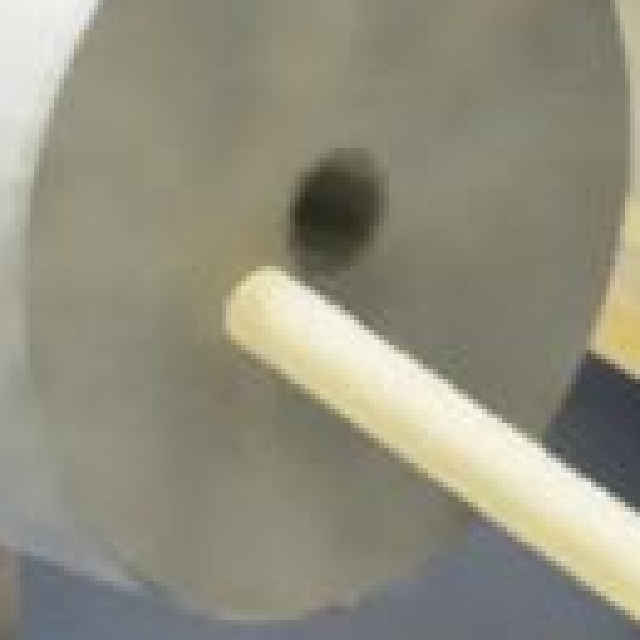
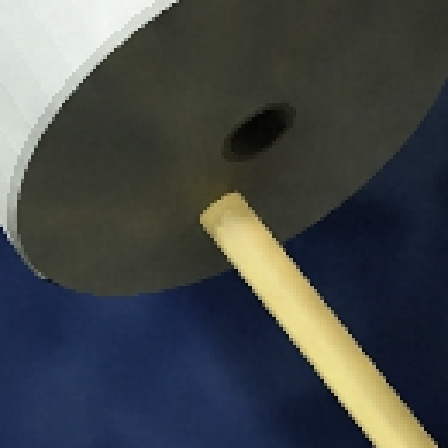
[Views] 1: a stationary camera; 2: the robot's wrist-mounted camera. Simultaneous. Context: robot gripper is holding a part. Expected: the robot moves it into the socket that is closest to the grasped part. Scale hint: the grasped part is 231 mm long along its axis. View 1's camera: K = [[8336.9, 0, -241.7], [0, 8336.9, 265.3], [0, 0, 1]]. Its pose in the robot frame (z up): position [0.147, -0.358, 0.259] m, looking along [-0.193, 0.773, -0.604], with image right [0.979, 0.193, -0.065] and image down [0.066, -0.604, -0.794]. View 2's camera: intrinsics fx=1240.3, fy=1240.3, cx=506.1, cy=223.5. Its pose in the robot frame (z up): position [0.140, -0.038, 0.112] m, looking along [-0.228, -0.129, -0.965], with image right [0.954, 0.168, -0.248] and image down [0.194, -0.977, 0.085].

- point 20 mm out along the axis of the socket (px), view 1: x=638, y=299
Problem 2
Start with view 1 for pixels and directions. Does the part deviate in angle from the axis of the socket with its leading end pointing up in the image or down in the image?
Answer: up
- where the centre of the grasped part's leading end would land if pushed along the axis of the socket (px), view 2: x=210, y=194
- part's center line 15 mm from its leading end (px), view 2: x=334, y=350
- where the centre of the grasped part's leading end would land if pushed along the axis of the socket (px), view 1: x=235, y=297
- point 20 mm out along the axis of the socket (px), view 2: x=399, y=326
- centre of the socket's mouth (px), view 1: x=336, y=211
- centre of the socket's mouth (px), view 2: x=258, y=132
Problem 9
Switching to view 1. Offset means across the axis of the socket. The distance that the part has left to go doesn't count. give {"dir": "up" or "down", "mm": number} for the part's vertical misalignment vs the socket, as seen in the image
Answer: {"dir": "down", "mm": 5}
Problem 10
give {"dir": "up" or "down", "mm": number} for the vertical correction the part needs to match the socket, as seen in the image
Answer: {"dir": "up", "mm": 5}
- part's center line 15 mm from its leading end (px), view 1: x=476, y=452
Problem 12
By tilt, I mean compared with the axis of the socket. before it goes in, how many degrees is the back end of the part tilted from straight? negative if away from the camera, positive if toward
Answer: -8°
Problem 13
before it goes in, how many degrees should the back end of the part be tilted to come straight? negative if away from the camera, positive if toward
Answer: +8°
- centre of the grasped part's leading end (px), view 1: x=255, y=303
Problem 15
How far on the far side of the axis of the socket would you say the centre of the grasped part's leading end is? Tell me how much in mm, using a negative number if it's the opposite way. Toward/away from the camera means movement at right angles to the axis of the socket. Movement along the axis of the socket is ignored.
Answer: -5
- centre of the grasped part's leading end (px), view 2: x=218, y=206
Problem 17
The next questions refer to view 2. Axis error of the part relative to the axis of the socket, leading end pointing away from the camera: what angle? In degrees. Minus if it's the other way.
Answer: -15
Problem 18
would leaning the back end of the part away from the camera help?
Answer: no
